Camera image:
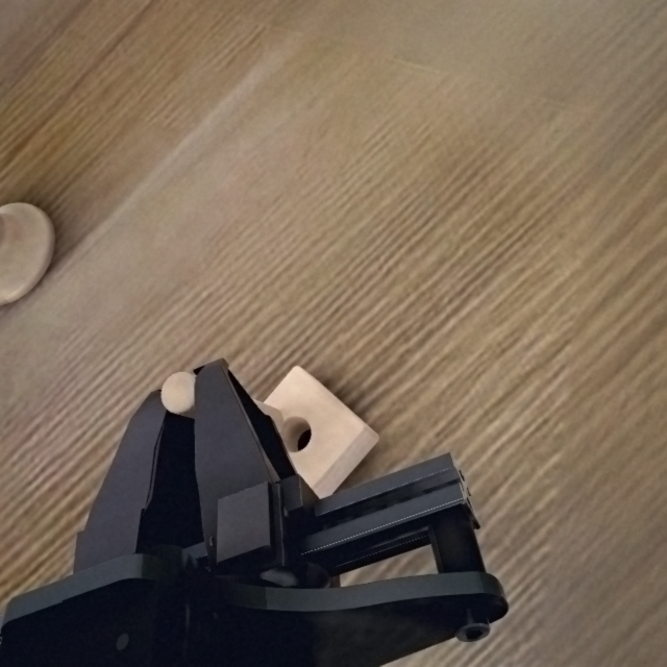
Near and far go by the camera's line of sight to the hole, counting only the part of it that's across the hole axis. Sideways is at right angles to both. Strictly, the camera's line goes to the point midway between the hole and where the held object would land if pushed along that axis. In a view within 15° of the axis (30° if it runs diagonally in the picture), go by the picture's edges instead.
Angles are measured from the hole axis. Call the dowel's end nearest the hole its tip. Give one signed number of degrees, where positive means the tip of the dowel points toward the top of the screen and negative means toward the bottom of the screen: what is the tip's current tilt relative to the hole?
4

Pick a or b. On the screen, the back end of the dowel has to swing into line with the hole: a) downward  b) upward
b

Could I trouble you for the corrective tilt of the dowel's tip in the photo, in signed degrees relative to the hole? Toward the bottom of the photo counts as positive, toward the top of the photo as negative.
+4°

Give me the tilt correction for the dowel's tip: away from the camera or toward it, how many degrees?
Toward the camera, 3°

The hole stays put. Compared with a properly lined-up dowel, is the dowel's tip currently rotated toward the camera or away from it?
The tip is rotated 3° away from the camera.

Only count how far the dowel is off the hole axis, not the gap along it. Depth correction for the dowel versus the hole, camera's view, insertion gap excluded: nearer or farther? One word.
nearer

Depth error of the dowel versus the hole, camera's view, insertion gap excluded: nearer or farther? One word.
farther

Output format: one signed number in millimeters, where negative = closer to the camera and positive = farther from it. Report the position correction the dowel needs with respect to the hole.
-6.1
